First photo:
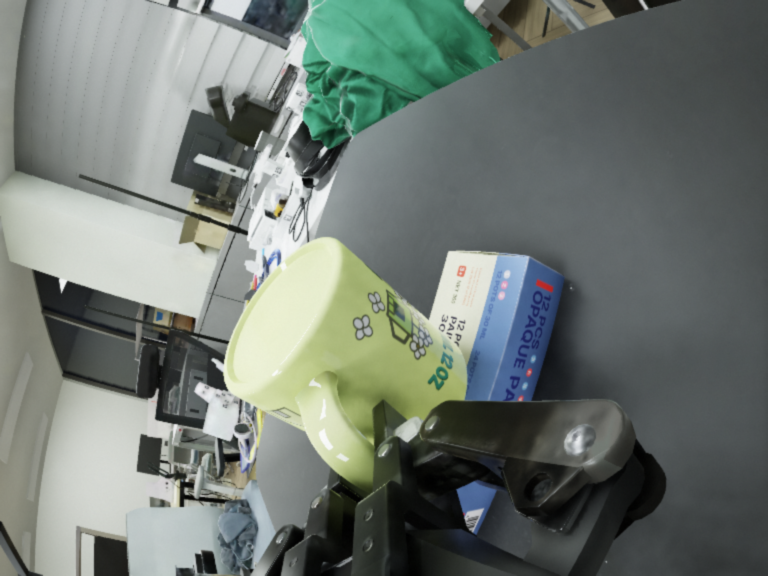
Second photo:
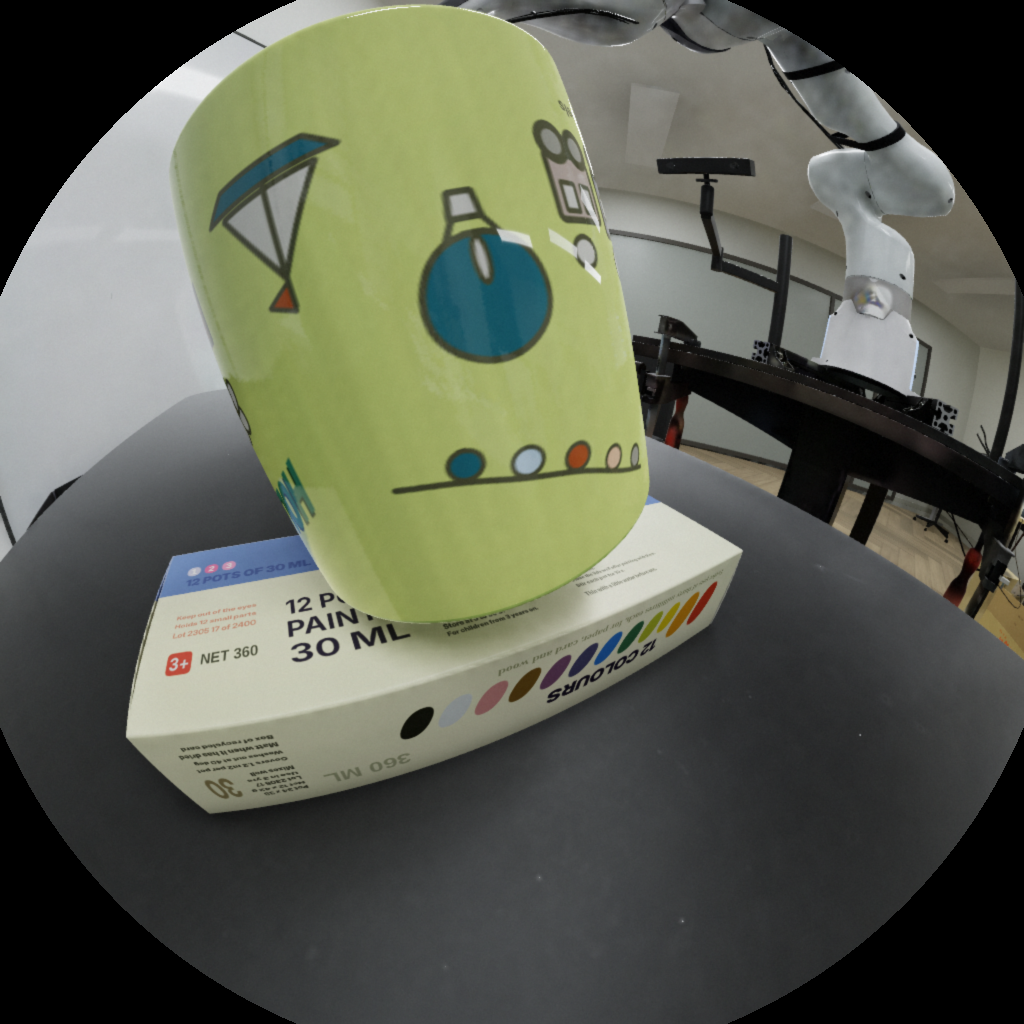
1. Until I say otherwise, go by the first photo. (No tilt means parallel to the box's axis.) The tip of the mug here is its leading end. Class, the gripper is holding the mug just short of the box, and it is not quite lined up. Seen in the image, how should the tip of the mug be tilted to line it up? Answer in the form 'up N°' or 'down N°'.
up 18°
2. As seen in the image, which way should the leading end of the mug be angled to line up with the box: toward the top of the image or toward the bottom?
top
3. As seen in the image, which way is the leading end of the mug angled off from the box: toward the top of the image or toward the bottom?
bottom
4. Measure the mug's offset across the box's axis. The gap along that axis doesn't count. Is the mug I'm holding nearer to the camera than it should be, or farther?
It's farther than it should be.
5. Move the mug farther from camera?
No
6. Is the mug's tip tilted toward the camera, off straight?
No.
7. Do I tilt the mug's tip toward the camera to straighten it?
Yes.
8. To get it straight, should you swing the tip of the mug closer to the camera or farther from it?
closer
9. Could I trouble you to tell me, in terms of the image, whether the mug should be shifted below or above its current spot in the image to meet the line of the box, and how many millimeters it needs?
Below, 6.5 mm
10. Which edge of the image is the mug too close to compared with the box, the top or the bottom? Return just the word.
top
